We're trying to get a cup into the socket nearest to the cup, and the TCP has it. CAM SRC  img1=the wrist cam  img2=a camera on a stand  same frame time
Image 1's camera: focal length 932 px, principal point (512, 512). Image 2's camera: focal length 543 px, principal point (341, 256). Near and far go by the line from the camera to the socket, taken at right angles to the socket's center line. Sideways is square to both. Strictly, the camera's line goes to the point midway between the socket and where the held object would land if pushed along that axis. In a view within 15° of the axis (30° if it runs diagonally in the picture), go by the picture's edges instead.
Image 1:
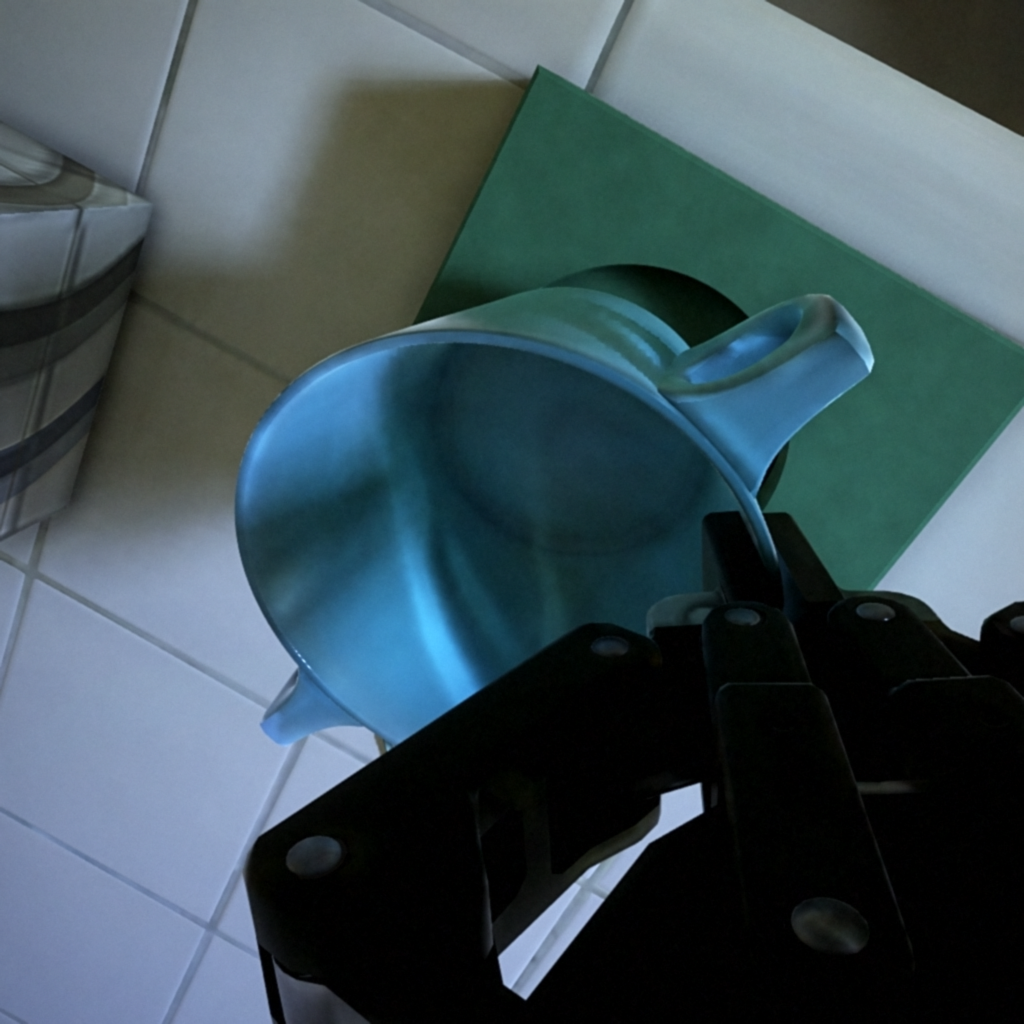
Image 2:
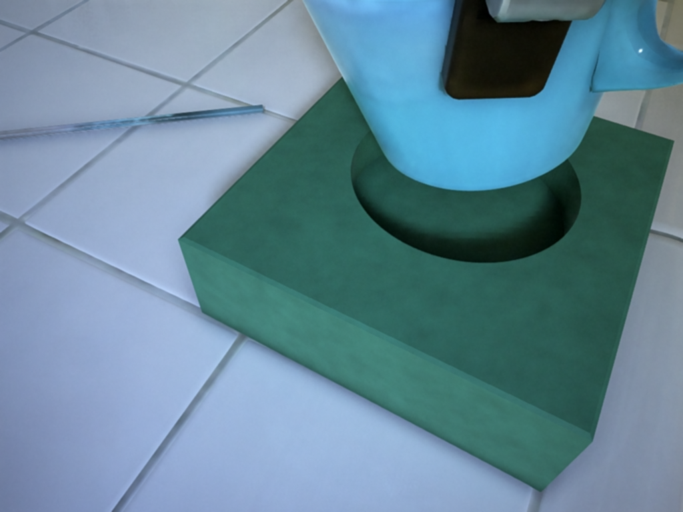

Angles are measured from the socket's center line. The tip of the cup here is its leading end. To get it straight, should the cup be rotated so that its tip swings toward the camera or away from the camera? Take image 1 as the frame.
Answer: Away from the camera
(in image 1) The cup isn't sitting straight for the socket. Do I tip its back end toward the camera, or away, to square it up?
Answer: Toward
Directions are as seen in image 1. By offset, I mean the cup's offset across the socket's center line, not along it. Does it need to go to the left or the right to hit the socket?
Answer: right
